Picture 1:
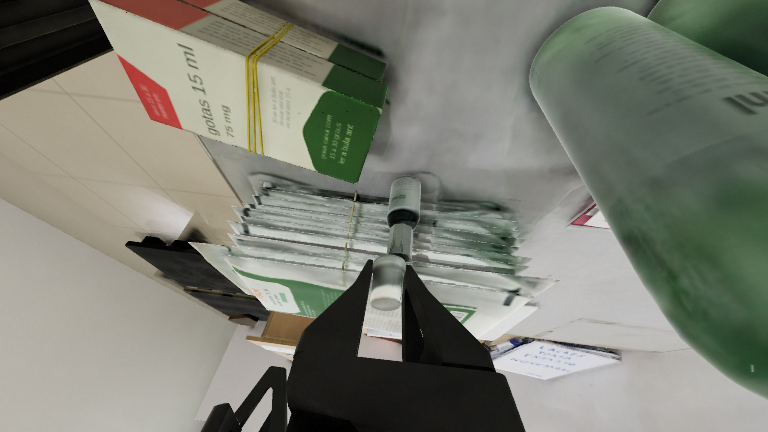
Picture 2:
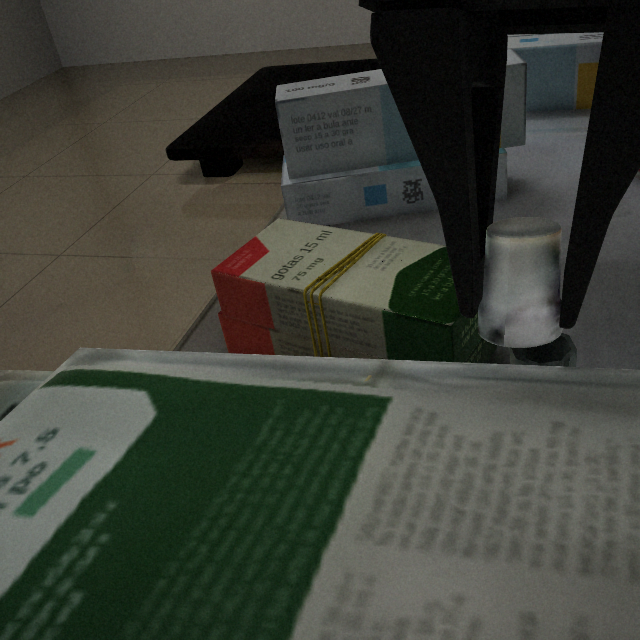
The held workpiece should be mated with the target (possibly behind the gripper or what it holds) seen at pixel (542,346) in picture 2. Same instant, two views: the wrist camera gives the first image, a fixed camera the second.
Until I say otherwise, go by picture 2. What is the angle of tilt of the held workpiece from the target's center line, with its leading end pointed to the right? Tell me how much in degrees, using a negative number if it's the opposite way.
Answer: -1
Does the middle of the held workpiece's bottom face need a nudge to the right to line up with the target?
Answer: Yes
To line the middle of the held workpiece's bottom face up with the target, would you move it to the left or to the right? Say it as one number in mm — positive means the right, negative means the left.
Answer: 6
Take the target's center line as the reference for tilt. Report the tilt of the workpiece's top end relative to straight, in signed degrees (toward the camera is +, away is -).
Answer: -10°
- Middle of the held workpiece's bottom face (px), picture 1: [389, 263]
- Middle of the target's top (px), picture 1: [399, 258]
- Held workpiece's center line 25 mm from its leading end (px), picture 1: [386, 297]
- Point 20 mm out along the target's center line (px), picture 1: [396, 286]
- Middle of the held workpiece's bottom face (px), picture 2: [519, 331]
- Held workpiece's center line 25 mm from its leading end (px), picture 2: [523, 243]
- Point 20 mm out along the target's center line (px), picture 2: [545, 284]
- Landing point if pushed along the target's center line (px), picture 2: [519, 345]
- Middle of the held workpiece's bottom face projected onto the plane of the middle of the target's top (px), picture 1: [390, 257]
